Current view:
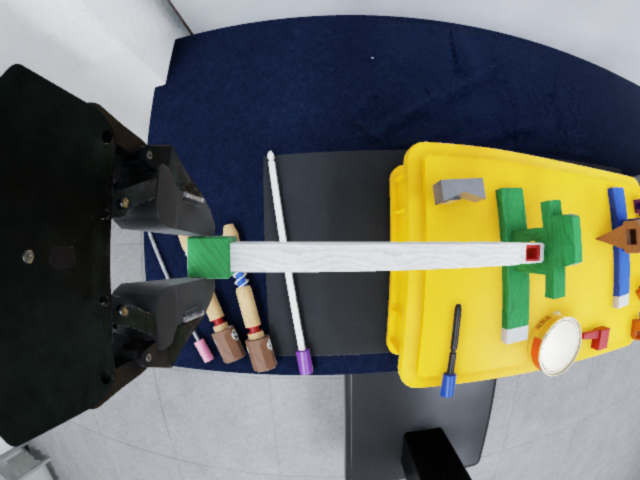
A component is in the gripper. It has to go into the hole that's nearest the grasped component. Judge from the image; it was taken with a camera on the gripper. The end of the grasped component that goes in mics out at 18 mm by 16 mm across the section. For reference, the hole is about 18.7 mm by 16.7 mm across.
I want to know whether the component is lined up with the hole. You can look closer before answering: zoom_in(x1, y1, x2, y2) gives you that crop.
zoom_in(450, 170, 640, 360)
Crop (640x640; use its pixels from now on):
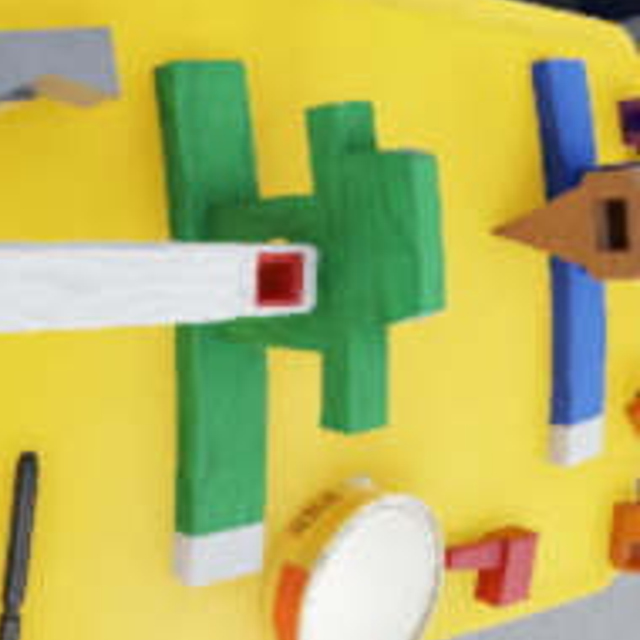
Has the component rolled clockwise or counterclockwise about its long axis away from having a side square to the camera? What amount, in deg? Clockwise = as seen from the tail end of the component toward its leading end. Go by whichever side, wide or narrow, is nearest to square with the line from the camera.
Clockwise, 5°
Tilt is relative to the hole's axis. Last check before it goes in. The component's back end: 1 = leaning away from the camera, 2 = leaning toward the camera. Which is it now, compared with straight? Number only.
2
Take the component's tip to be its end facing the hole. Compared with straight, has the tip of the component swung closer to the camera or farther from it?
farther
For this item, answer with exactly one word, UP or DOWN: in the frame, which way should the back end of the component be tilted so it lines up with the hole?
DOWN
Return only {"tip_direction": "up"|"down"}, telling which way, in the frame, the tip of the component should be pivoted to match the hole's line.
{"tip_direction": "up"}
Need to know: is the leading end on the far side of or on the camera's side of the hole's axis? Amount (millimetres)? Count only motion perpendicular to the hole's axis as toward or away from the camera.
Far side, 2.2 mm
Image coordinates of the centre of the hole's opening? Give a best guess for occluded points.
(610, 225)
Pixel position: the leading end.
(300, 276)
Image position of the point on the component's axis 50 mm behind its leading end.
(176, 280)
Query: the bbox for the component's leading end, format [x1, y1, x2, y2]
[281, 246, 319, 307]
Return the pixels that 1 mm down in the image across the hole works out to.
2.8
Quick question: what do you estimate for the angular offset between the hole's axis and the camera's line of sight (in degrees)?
32°
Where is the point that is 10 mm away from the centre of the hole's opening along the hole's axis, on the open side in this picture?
(597, 227)
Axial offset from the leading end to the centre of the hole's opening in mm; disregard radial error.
Unclear from this far: about 158 to 202 mm. A closer look would help.
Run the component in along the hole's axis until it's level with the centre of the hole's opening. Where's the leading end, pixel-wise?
(606, 226)
